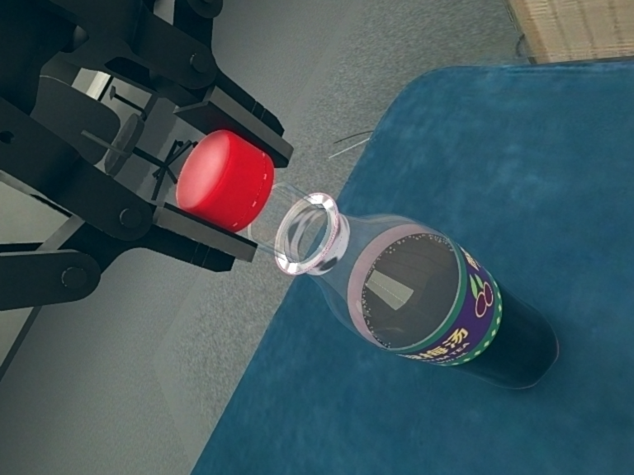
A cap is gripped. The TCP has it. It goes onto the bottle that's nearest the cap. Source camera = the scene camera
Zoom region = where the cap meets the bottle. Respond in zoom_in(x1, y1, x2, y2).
zoom_in(190, 110, 340, 260)
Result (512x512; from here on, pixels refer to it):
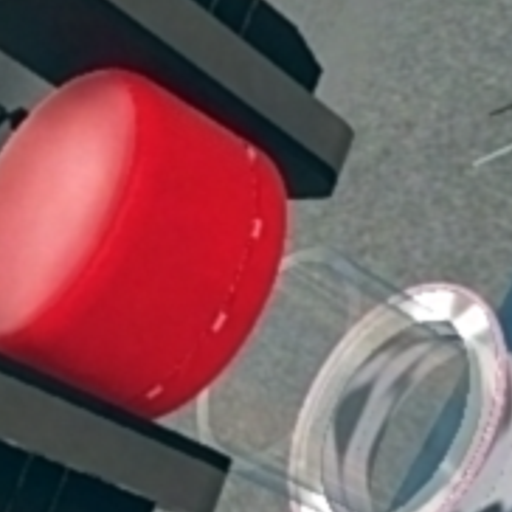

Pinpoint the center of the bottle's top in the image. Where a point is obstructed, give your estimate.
[274, 356]

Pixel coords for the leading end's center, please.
[180, 280]

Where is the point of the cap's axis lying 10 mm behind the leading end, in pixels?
[100, 236]

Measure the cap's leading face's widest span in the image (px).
304

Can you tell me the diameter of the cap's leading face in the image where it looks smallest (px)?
162

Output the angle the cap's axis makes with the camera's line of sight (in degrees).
59

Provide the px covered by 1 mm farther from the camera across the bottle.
5.2

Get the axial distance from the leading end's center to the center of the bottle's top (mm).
10

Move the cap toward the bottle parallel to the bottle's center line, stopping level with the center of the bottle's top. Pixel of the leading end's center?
[254, 322]

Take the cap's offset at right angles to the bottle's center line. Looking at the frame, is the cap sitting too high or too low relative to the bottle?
Too high

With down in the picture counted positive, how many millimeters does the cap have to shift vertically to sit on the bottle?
2 mm

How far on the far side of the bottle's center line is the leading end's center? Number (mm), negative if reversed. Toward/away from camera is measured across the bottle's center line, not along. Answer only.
+7

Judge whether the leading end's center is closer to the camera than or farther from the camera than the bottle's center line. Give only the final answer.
Farther

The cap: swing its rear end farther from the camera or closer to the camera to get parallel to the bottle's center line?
Farther

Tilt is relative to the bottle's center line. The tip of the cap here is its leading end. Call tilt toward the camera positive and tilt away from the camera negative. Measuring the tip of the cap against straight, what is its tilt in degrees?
-5°

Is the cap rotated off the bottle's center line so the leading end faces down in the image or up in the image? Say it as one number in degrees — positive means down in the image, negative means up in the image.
0

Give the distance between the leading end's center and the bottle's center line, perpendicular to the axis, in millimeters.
7
